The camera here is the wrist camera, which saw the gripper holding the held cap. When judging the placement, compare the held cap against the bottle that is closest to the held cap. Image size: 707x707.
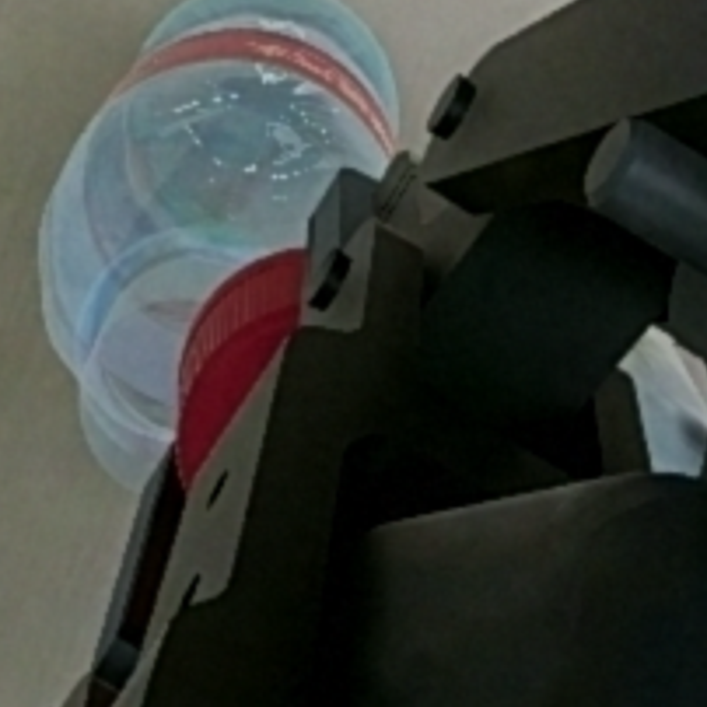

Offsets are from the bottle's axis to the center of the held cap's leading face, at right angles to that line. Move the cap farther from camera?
Yes
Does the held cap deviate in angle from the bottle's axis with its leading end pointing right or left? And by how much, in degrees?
left, 4.4 degrees
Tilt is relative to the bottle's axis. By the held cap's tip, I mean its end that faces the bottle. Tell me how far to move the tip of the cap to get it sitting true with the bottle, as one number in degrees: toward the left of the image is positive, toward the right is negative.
-4.4°
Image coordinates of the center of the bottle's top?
(196, 351)
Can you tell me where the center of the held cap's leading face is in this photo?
(314, 377)
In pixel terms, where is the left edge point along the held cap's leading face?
(180, 357)
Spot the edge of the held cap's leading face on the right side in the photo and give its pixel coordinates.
(445, 396)
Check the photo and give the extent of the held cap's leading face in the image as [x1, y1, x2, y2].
[179, 245, 447, 507]
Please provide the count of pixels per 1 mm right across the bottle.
7.7
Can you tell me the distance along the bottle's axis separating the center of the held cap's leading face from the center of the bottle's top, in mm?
31 mm
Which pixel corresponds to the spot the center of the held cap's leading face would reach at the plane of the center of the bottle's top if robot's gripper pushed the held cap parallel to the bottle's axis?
(321, 274)
